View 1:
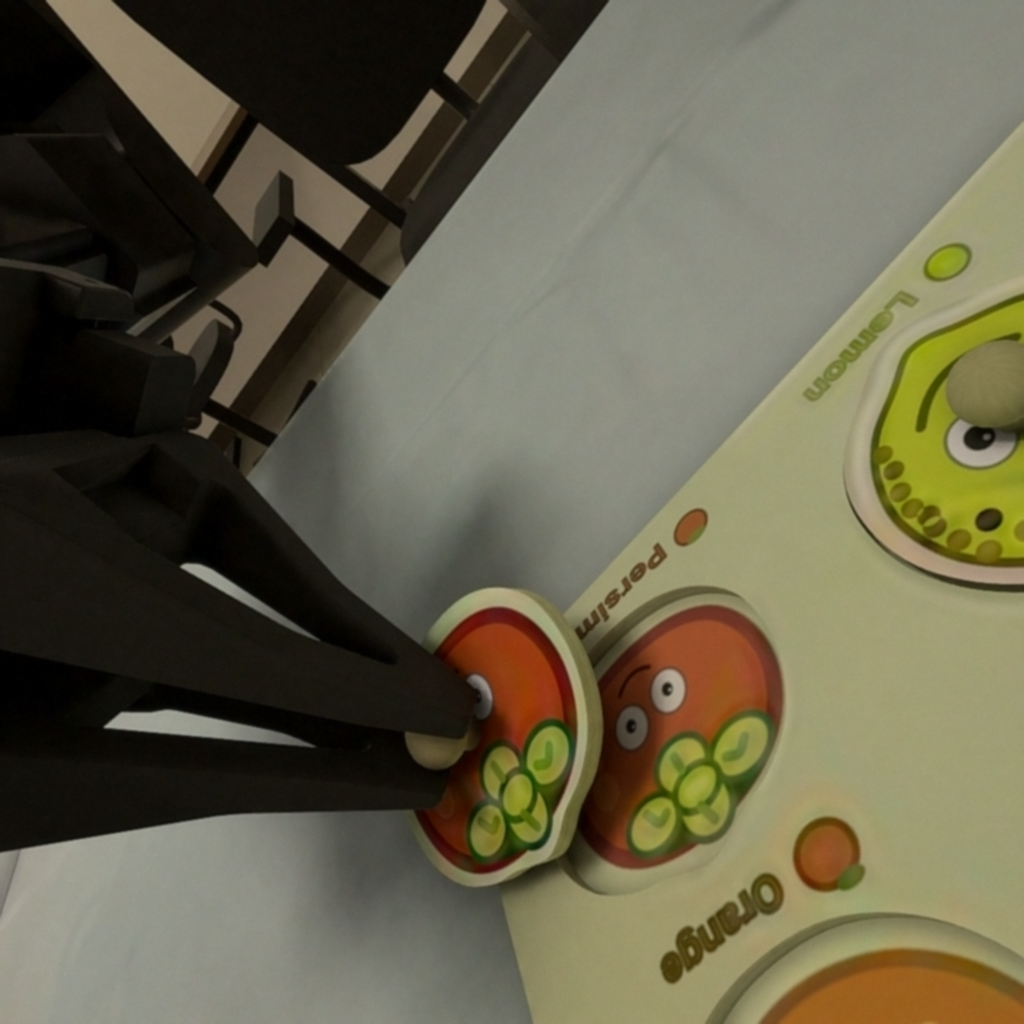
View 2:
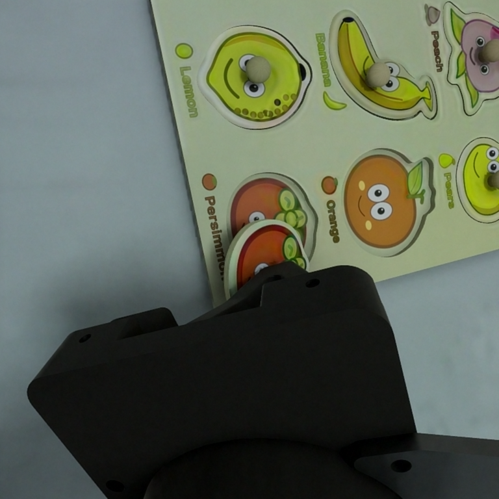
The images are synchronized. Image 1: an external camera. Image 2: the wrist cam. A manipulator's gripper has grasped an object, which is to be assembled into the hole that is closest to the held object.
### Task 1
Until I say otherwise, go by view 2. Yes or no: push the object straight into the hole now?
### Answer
No. Tilt the object's back end 3.1 degrees up in the image and 21.5 degrees towards the camera, pivoting on its leading end. Shift the object 23.6 mm up in the image and 4.4 mm away from the camera. Then slide it straight in.
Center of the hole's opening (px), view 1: [646, 730]
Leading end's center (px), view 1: [494, 733]
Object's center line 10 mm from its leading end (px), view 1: [452, 738]
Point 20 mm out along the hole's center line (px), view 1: [562, 692]
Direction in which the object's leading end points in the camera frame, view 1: [0.71, 0.10, 0.69]
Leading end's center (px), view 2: [266, 275]
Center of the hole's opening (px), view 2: [272, 227]
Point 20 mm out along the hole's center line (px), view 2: [286, 226]
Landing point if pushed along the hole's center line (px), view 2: [258, 272]
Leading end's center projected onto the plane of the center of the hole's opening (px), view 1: [548, 754]
